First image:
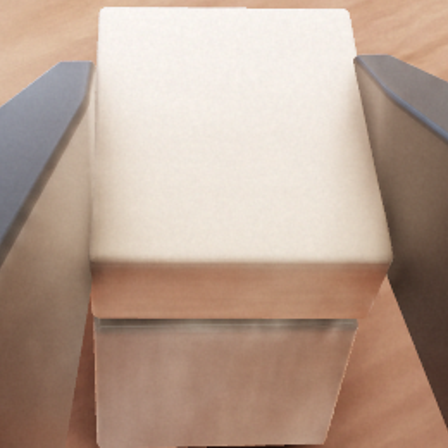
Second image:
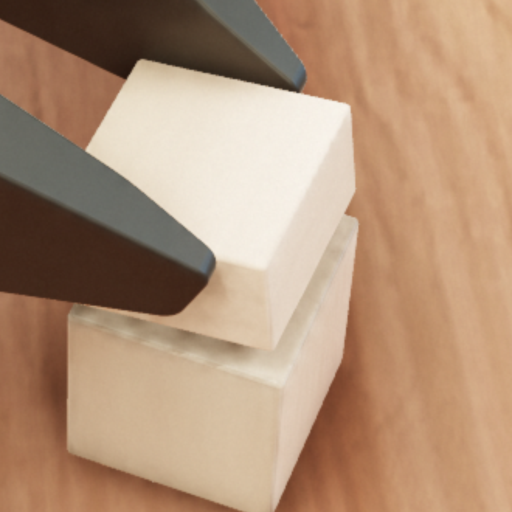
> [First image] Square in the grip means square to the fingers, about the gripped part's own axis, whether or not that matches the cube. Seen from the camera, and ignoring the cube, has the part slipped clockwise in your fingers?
Yes
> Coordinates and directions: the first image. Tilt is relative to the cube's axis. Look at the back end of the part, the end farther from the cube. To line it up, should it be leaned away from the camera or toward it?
Away
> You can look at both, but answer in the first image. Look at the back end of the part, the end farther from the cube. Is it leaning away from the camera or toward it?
Toward it
